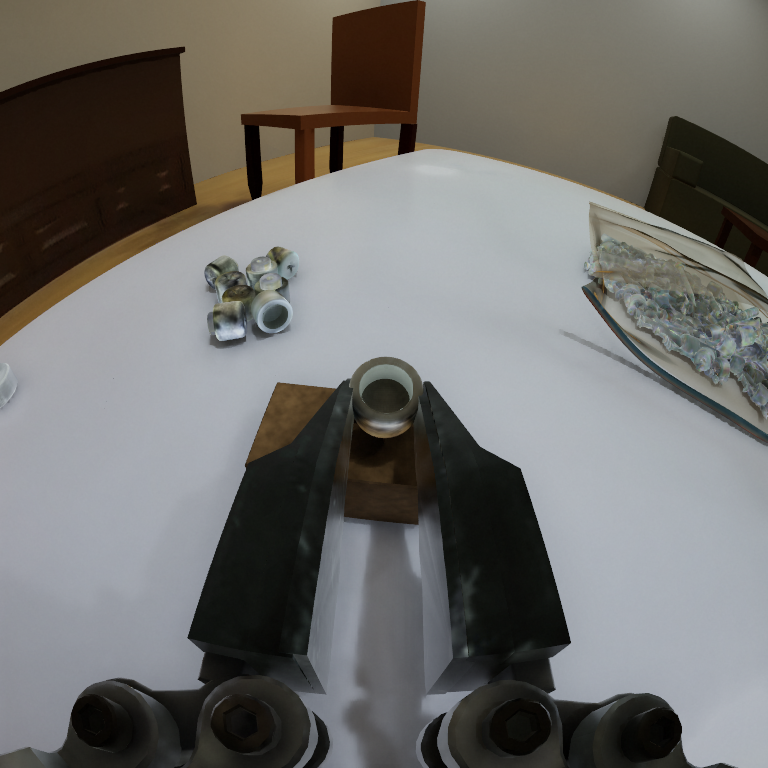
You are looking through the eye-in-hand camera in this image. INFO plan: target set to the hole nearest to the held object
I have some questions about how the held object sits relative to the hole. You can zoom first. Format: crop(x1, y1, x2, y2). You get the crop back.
crop(250, 330, 490, 570)
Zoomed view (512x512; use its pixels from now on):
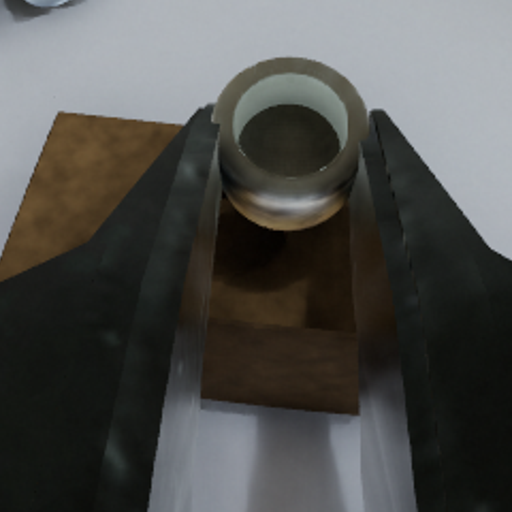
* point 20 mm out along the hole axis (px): (216, 83)
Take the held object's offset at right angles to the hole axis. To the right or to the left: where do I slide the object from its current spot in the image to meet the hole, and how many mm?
To the left, 7.2 mm
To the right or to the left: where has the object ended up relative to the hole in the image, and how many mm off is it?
To the right, 7.2 mm
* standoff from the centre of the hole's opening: 6.2 mm
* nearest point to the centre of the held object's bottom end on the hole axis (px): (218, 179)
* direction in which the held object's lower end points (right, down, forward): [-0.03, 0.44, 0.90]
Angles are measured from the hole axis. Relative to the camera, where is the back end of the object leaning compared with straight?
Toward the camera
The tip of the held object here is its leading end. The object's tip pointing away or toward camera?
away
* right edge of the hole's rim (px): (291, 217)
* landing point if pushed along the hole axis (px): (284, 206)
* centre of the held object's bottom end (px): (287, 170)
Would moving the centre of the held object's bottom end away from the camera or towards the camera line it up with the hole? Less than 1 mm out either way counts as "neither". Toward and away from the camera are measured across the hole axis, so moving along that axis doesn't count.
towards
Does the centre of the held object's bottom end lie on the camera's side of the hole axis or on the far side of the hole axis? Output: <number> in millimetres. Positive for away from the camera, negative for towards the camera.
1.5
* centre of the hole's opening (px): (219, 215)
